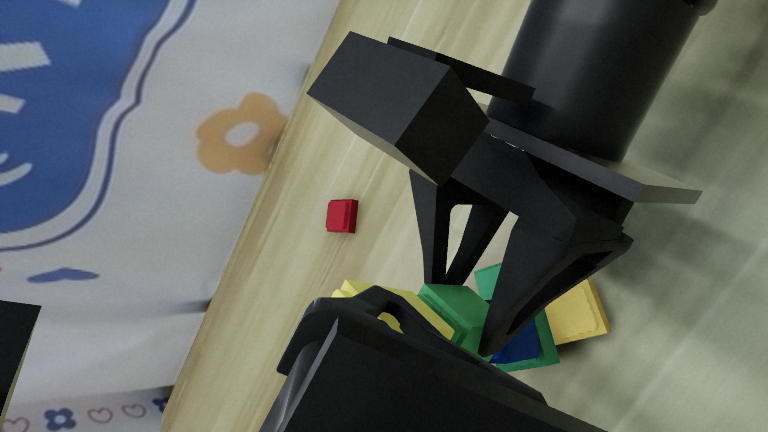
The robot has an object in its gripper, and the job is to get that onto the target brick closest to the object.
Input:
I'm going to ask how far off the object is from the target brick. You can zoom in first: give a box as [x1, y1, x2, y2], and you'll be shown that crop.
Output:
[320, 252, 500, 432]
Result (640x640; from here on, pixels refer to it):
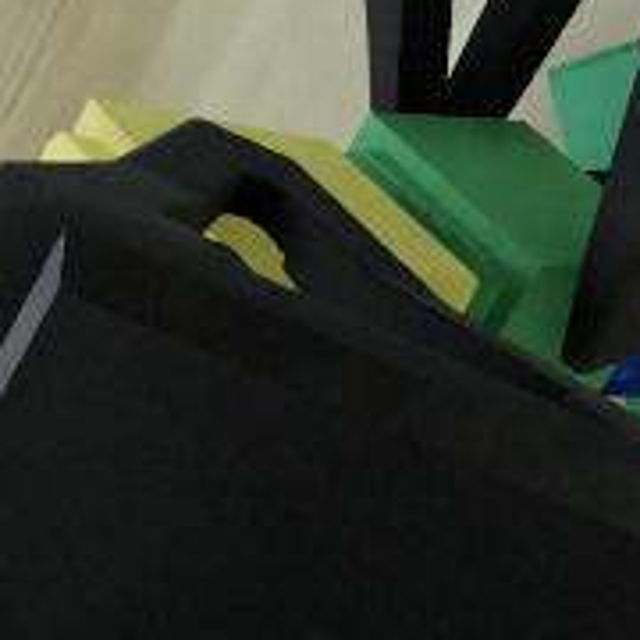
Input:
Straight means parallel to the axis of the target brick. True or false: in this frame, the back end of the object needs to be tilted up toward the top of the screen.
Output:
False
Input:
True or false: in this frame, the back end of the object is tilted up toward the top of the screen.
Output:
True
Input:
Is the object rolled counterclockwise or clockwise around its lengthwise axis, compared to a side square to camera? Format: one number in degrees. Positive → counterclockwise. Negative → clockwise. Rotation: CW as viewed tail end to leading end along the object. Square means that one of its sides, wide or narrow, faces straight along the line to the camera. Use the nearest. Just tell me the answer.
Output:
-31
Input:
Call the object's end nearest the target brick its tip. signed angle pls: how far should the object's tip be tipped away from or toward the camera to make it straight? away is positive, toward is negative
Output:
+7°
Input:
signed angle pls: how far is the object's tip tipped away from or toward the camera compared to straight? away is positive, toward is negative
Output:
-7°
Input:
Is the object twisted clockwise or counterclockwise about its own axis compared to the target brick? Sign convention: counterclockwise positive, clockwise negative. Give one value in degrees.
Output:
6
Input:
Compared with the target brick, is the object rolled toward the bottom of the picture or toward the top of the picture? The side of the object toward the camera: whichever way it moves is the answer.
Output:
up
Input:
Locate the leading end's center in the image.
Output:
[347, 316]
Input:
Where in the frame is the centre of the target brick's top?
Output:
[366, 287]
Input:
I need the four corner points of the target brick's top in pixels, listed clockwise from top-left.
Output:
[349, 135], [492, 272], [385, 447], [255, 300]
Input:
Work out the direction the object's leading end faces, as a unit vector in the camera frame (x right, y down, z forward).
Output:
[0.76, 0.24, 0.60]
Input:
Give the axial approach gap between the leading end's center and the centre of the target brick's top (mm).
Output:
3.5
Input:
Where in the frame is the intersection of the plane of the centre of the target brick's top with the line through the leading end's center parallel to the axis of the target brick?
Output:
[365, 315]
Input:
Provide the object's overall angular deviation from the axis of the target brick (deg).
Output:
9
